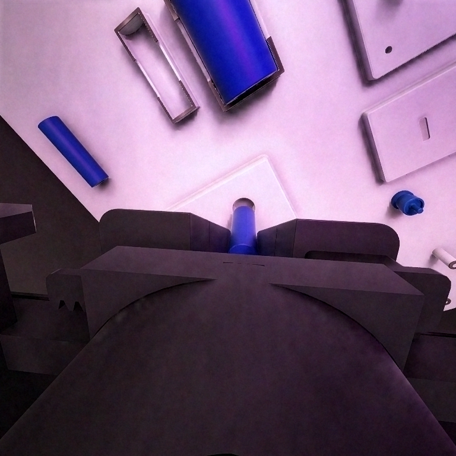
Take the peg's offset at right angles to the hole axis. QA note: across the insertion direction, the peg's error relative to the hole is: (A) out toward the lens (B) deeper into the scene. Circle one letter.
B
